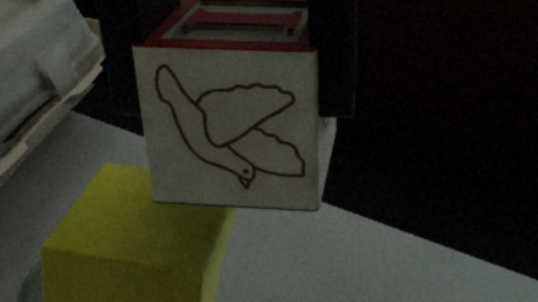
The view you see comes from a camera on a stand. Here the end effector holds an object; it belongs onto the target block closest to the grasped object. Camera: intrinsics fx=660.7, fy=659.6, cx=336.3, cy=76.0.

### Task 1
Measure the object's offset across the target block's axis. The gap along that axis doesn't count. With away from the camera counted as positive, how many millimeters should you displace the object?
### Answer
-0.7 mm

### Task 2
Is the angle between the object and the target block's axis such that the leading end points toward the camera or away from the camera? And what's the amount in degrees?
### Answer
Toward, 2°

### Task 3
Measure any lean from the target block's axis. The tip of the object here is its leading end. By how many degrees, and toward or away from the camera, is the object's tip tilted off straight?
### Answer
2 degrees, toward the camera.

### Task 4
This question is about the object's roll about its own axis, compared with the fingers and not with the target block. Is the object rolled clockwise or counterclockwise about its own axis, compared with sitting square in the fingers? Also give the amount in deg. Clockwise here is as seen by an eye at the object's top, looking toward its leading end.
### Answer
Clockwise, 1°

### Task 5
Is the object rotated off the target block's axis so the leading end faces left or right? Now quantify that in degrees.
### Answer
Right, 8°

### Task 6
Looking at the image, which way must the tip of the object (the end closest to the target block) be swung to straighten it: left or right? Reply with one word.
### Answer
left

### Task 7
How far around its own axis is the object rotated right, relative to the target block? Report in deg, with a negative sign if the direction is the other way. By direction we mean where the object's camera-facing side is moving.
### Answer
-1

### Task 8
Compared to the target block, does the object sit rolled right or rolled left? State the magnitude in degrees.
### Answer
Left, 1°

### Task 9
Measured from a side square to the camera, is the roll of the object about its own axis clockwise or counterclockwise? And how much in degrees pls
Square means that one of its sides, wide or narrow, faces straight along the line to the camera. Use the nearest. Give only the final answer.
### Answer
Clockwise, 14°

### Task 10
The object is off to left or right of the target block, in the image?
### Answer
Right

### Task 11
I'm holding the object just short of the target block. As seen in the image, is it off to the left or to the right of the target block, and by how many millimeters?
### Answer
To the right, 19.3 mm
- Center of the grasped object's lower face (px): (252, 163)
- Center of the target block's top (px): (148, 211)
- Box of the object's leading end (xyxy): [151, 125, 336, 212]
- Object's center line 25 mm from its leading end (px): (245, 43)
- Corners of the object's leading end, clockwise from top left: (200, 125), (336, 131), (319, 212), (151, 203)
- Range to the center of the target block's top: 13.7 cm
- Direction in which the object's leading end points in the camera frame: [0.01, 0.92, 0.40]

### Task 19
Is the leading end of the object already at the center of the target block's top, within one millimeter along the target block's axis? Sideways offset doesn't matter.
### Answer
No
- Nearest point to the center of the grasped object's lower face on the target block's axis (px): (149, 162)
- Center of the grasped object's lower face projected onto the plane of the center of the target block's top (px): (248, 211)
